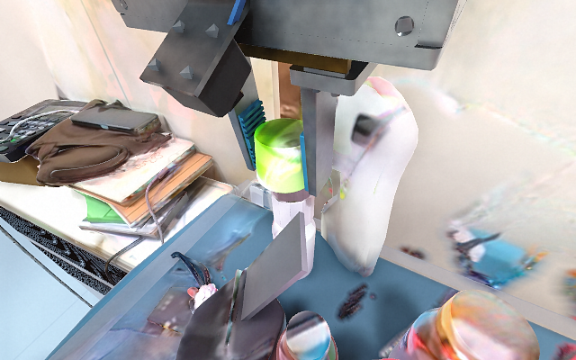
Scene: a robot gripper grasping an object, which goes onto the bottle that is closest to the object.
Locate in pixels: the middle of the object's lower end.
[285, 173]
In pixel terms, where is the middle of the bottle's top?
[292, 187]
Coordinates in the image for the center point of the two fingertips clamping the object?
[288, 170]
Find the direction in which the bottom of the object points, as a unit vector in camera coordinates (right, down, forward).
[0.03, 0.75, 0.66]
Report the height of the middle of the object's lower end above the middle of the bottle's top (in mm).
19.8 mm
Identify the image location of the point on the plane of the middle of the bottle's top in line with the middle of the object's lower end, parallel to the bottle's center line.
[286, 193]
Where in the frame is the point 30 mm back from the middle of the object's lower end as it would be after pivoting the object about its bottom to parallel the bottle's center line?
[284, 136]
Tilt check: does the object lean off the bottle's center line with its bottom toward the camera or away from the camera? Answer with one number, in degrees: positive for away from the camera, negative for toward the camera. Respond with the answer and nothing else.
0
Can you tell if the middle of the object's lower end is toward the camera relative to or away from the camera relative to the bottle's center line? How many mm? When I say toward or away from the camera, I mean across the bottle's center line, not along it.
Toward, 6.3 mm
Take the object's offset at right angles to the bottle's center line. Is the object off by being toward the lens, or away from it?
Toward the lens, 6.3 mm.
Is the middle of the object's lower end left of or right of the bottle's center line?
Left
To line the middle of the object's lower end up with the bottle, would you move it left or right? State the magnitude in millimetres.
Right, 4.4 mm
